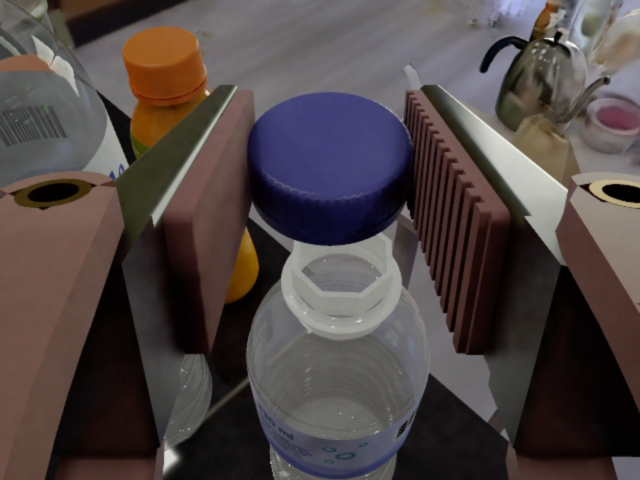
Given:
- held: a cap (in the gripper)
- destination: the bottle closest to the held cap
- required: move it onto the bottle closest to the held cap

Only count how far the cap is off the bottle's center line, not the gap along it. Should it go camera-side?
No.
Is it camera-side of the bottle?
Yes.
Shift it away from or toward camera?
Away
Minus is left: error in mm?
-3.5 mm
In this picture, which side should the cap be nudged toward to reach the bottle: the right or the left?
It should be nudged toward the right.
